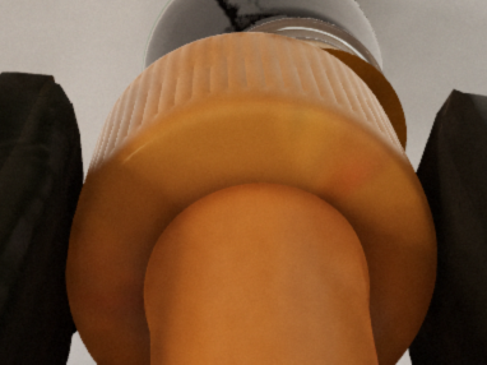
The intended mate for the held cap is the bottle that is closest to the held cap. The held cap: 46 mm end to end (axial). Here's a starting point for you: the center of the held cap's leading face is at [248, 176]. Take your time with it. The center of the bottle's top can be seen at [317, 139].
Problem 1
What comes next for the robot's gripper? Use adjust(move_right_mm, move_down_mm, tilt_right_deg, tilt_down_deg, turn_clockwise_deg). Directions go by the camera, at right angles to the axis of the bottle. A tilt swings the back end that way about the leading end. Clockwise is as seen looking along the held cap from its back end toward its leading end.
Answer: adjust(11.2, 0.9, 3, -9, 0)
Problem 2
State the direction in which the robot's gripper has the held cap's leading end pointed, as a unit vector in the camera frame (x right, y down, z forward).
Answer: [-0.11, -0.25, 0.96]
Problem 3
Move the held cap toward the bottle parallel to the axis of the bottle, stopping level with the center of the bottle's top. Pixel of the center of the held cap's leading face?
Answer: [235, 136]
